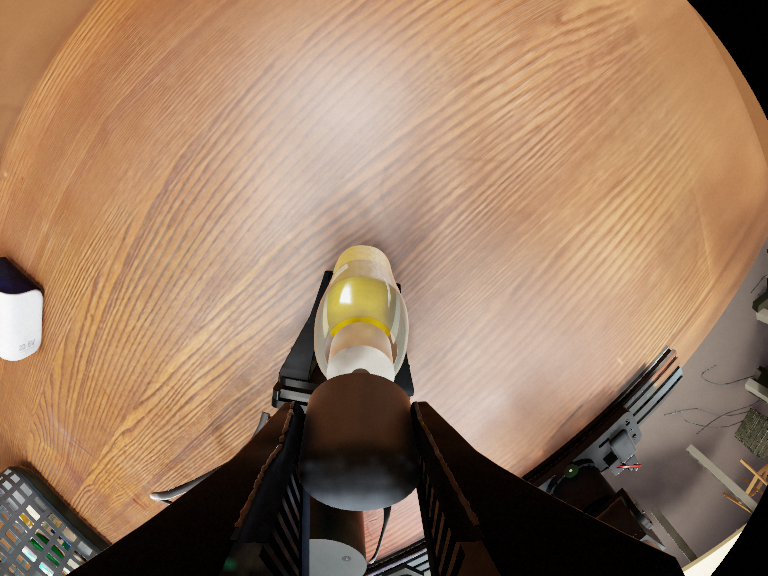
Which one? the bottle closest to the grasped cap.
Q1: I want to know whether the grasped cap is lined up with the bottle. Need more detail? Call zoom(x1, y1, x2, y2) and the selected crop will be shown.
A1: zoom(220, 310, 450, 540)
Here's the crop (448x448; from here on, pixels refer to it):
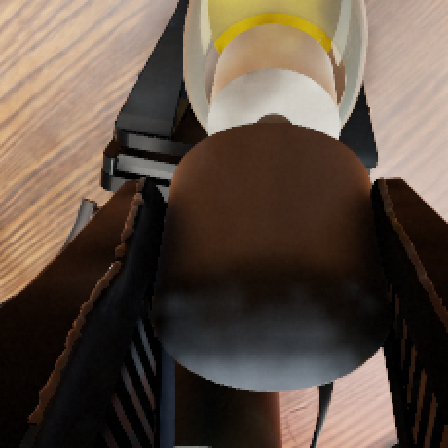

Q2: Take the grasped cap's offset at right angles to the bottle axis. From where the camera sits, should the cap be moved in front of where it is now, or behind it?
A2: behind

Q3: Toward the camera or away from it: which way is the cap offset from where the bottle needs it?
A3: Toward
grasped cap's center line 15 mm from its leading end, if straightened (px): (270, 262)
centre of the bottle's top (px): (273, 131)
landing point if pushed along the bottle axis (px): (272, 121)

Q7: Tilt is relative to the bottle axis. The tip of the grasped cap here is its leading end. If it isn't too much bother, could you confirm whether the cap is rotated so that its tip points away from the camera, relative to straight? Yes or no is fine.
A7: No

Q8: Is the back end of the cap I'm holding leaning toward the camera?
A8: No.
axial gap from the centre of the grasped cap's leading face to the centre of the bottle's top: 28.0 mm
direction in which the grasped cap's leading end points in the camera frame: [-0.05, -0.38, 0.92]
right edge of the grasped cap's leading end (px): (373, 202)
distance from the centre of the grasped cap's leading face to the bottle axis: 2.2 mm
